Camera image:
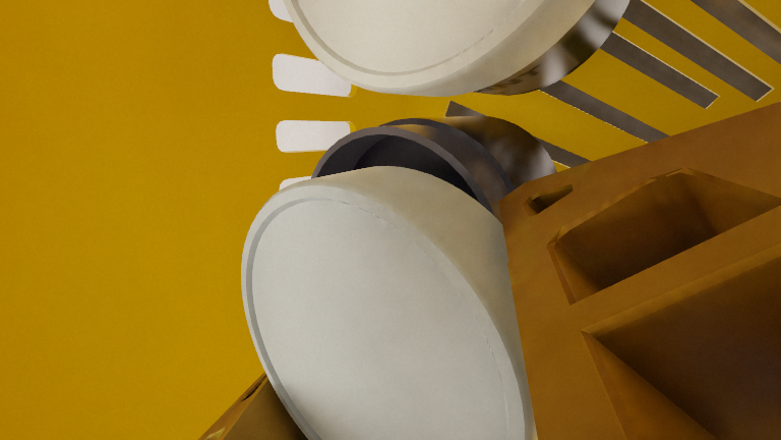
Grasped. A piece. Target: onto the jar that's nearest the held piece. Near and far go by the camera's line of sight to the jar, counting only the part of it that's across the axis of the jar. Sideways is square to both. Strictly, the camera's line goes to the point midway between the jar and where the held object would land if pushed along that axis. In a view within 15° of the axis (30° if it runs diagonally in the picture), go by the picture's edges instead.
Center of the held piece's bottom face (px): (397, 311)
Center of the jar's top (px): (385, 248)
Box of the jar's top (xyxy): [303, 126, 504, 355]
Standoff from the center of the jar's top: 6.2 mm
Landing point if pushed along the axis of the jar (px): (414, 296)
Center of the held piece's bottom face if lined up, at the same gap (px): (366, 259)
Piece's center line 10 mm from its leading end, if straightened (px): (363, 340)

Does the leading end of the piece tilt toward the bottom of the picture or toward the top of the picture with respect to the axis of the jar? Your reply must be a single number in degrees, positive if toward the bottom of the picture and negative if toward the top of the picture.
0.7

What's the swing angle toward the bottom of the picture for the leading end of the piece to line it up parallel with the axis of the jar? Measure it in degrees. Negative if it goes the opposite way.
-0.7

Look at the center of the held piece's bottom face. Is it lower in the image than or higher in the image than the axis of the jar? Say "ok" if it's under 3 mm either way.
Lower

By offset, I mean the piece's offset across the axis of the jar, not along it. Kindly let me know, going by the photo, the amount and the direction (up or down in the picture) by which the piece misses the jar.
Down, 11.3 mm
